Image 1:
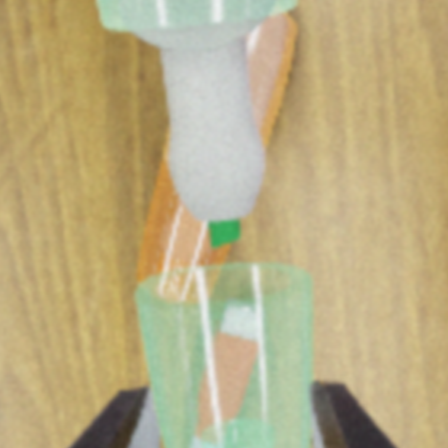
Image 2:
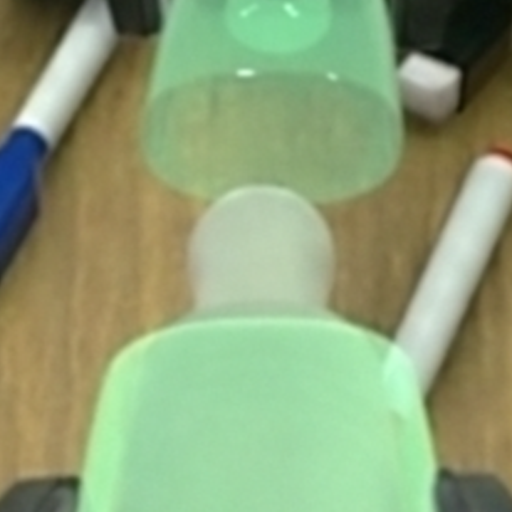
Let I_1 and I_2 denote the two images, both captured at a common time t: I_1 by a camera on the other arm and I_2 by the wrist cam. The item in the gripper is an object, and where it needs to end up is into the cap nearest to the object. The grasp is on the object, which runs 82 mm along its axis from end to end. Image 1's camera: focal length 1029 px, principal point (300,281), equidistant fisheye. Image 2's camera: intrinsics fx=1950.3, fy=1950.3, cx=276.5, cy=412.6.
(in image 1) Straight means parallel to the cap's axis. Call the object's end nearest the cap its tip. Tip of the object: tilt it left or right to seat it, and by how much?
Left by 2°
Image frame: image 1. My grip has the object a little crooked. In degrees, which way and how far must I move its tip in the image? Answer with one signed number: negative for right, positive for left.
2°
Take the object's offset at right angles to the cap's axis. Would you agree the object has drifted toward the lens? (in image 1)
No
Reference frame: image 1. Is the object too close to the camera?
No.
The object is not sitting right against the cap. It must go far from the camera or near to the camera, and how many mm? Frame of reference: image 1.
Near to the camera, by 2.0 mm.
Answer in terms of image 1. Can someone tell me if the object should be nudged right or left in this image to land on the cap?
It should be nudged left.
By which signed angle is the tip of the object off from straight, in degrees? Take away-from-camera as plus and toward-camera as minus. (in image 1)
+3°
